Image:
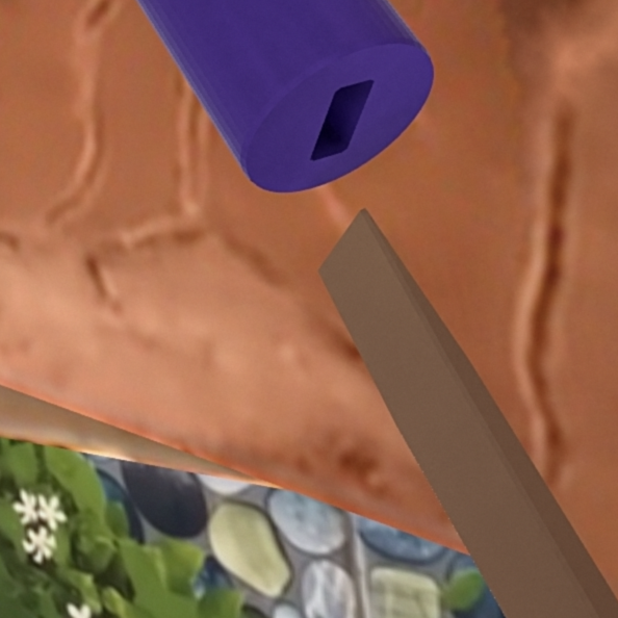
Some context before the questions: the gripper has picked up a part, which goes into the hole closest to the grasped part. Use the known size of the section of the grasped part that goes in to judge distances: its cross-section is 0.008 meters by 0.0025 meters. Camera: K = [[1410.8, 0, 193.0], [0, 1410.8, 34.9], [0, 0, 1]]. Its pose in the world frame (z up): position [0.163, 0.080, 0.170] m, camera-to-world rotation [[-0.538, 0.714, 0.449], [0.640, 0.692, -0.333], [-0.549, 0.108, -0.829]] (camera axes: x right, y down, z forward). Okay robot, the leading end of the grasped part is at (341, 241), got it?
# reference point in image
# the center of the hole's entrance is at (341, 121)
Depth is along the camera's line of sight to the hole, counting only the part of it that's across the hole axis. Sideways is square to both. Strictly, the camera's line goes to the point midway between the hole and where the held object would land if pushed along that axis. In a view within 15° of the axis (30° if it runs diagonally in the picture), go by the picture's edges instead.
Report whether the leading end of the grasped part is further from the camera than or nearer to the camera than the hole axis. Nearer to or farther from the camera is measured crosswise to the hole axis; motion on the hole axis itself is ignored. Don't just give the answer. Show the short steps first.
Leading end at (341, 241), hole at (341, 121)
Gap along the axis ≈ 7.3 mm
Pushed straight in, it lands at (297, 173)
Its miss has a component of 19.2 px further from the camera
Scale that way ≈ 5.68 px/mm
Offset = 19.2 / 5.68 = 3.4 mm
So: Further
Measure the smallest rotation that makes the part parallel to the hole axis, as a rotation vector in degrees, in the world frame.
[-5, 0, -1]
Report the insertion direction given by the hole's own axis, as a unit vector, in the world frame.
[0.00, -0.95, -0.30]
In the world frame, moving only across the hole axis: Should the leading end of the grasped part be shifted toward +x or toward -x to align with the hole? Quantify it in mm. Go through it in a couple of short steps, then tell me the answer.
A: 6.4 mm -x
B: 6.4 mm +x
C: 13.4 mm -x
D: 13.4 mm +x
Move to the right ≈ 5.4 mm, along [-0.86, 0.15, -0.49]
Move further from the camera ≈ -3.4 mm, along [0.51, 0.26, -0.82]
x: 5.4 × -0.86 + -3.4 × 0.51 = -6.4 mm
So: A
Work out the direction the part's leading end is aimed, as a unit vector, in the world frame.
[0.01, -0.92, -0.38]
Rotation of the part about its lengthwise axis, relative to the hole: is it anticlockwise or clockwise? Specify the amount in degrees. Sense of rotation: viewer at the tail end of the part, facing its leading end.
17 deg clockwise
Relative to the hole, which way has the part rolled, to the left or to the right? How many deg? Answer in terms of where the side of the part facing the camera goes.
17 deg right
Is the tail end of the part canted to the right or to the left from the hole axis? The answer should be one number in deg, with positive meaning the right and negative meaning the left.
-2
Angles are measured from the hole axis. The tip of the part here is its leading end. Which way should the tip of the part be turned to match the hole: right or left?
Left
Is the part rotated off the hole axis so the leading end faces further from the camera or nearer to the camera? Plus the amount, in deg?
4 deg further
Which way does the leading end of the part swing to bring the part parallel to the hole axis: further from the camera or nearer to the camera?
Nearer
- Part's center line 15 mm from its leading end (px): (433, 395)
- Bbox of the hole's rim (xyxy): [308, 78, 375, 162]
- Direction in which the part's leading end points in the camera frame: [-0.39, -0.67, 0.63]
